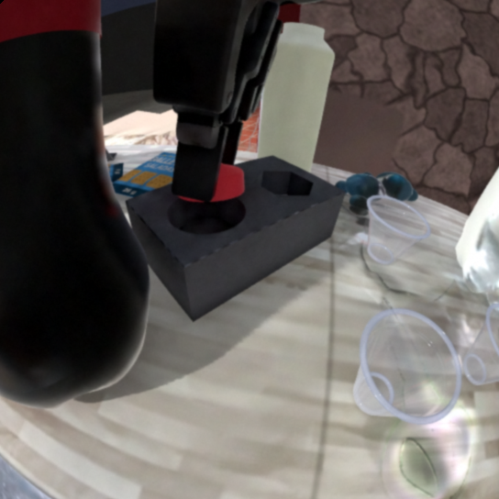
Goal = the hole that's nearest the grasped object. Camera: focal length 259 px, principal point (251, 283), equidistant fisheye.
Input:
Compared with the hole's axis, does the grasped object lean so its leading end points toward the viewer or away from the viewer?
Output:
toward
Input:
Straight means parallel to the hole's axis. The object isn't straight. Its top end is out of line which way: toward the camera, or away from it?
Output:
away
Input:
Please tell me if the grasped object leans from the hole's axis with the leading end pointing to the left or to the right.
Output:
right
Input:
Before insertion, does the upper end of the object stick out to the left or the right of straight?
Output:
left
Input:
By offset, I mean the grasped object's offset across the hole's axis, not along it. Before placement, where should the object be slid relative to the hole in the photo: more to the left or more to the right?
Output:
It should be slid more to the left.
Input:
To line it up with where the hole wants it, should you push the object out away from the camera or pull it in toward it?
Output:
Pull in
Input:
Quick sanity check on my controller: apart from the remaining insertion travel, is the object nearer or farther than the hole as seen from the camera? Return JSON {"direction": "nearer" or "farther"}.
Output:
{"direction": "farther"}
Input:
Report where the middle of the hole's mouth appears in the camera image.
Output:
(206, 210)
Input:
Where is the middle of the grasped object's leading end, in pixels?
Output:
(210, 190)
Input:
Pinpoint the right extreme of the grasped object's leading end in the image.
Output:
(244, 189)
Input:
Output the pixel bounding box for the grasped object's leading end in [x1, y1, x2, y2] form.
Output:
[177, 182, 244, 202]
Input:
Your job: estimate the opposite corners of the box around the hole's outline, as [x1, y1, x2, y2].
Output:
[167, 191, 245, 234]
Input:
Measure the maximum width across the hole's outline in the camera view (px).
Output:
79
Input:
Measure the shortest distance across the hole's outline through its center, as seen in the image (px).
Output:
42
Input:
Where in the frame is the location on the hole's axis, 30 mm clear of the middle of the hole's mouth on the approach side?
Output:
(205, 159)
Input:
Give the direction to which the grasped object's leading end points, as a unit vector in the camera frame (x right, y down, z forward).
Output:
[-0.02, 0.79, 0.61]
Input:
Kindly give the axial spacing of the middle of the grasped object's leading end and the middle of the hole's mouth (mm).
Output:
3.9
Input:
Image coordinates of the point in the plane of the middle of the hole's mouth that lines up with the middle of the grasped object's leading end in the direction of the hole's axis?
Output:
(210, 196)
